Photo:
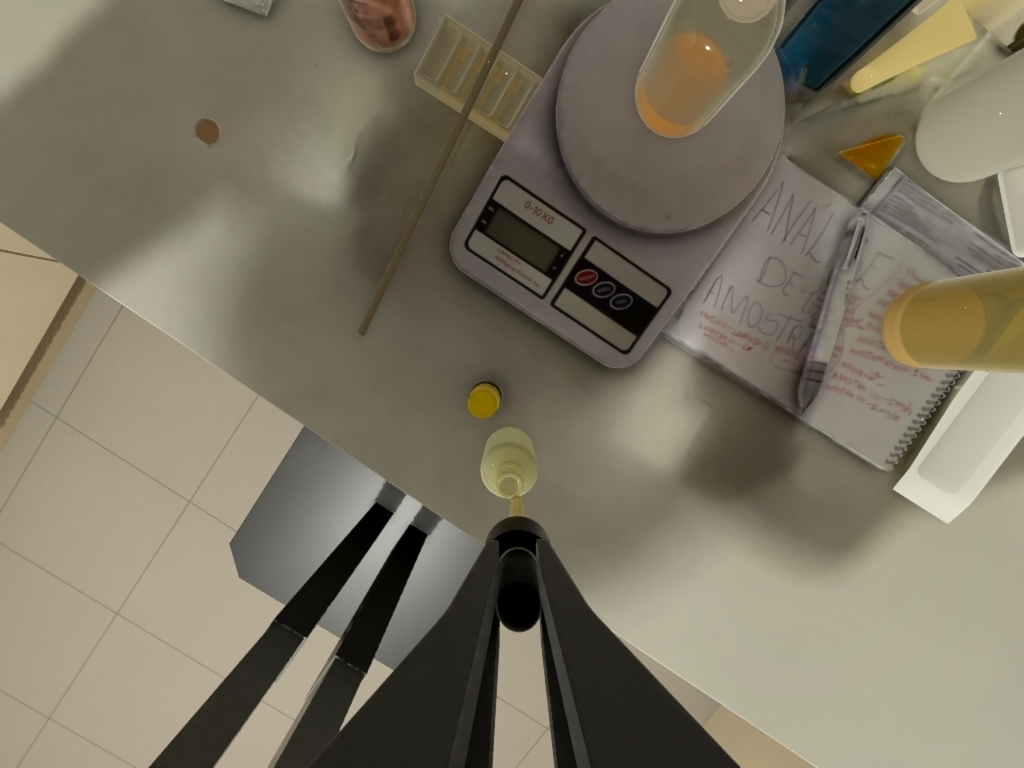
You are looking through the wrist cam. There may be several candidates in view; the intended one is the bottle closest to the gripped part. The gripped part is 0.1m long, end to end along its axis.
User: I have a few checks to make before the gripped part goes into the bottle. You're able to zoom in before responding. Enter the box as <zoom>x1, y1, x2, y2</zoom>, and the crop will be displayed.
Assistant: <zoom>470, 450, 570, 550</zoom>
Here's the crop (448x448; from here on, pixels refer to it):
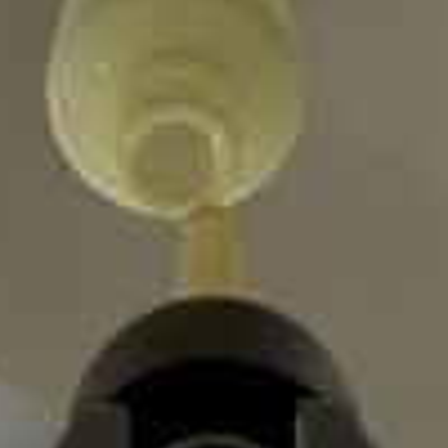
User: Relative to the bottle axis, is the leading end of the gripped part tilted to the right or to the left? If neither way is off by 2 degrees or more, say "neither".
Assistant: neither
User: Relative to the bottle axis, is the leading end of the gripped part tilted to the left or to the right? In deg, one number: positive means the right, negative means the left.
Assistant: 1
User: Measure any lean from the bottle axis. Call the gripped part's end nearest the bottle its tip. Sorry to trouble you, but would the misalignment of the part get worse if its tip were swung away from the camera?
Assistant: Yes
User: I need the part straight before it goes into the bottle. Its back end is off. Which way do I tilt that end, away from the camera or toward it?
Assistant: Away from the camera.
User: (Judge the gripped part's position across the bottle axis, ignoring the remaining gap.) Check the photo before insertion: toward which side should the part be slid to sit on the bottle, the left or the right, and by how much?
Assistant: The left, 3.9 mm
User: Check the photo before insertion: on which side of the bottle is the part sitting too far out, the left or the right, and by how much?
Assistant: The right, 3.9 mm
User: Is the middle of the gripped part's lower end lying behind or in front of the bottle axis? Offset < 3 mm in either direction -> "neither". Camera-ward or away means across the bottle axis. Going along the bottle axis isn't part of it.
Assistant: in front
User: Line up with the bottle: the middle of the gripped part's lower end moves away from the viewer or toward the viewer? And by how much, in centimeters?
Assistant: away, 0.42 cm
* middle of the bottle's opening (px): x=177, y=160
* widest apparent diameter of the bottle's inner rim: 82 px
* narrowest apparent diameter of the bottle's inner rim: 79 px
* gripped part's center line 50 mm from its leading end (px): x=212, y=387
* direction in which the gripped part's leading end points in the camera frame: [0.01, 0.05, 1.00]
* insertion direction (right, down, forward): [-0.01, -0.10, 0.99]
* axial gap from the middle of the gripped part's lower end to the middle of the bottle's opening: 2.85 cm
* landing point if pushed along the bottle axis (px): x=204, y=129
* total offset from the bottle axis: 0.57 cm
